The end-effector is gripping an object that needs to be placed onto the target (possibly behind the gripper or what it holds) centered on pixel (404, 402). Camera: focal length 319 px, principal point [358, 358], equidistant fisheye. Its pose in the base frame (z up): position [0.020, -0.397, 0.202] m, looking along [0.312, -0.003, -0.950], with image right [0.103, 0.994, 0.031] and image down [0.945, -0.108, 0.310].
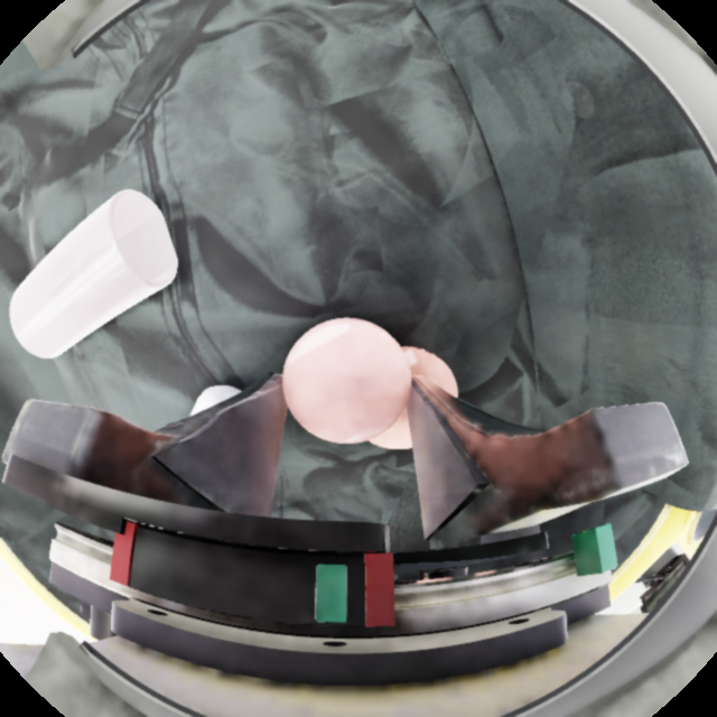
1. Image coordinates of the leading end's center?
[347, 380]
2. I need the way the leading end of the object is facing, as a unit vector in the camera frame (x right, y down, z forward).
[-0.04, -0.20, 0.98]
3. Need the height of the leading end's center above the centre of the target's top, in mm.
7.9 mm
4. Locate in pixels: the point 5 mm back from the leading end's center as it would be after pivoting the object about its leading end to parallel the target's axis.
[346, 384]
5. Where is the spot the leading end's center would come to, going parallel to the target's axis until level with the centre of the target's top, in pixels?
[347, 374]
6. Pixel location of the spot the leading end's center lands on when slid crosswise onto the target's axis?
[406, 410]
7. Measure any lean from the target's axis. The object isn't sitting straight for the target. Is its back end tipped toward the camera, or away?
Toward
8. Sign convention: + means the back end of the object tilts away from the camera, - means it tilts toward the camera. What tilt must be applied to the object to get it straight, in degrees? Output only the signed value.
+6
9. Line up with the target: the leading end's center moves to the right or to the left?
Right
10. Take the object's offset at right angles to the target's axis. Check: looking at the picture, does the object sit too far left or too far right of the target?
Too far left
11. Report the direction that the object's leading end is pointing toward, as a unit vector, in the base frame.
[0.11, -0.02, -0.99]
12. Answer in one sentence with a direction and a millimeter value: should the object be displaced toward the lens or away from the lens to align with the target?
It should be displaced 21.2 mm away from the lens.
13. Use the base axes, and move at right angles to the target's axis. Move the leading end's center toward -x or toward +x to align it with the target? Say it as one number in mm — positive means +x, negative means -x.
18.5
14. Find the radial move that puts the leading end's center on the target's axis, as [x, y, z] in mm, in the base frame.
[18.5, 26.6, 0.0]
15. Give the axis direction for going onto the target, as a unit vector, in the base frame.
[0.00, 0.00, -1.00]
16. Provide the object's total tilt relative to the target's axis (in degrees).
6 degrees
